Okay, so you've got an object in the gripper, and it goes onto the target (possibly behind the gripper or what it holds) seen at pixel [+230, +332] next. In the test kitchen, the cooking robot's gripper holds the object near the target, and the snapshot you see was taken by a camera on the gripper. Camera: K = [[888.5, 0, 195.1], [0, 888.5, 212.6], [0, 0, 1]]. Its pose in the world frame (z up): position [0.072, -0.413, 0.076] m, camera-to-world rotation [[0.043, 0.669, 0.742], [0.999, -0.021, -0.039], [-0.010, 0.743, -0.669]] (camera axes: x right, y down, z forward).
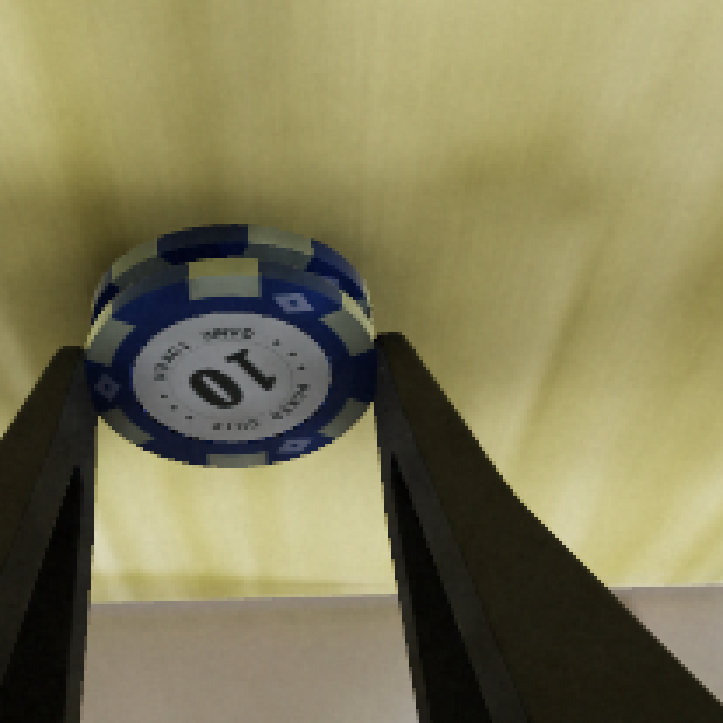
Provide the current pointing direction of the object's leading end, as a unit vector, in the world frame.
[0.14, 0.00, -0.99]
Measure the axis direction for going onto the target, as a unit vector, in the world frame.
[0.00, 0.00, -1.00]
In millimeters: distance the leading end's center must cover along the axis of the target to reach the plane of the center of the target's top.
5.6 mm
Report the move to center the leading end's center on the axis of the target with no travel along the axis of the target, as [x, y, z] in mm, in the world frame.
[0.7, 0.1, 0.0]
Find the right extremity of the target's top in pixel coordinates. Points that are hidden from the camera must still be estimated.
(373, 330)
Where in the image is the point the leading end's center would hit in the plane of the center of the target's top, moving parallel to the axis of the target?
(230, 329)
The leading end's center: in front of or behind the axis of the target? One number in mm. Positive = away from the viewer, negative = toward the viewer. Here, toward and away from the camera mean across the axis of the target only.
-0.7
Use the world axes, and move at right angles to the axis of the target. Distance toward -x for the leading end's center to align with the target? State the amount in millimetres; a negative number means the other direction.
-0.7
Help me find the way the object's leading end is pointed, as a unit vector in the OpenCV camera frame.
[0.01, -0.64, 0.77]
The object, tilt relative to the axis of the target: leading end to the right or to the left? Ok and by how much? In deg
0.2° left
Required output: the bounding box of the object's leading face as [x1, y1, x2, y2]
[86, 256, 377, 450]
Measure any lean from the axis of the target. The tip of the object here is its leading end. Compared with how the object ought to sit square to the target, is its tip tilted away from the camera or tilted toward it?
Away from the camera
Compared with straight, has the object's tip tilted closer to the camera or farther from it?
Farther from the camera.
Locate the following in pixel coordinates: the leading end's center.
(230, 363)
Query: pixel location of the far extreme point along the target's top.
(232, 404)
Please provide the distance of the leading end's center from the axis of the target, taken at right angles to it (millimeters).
0.7
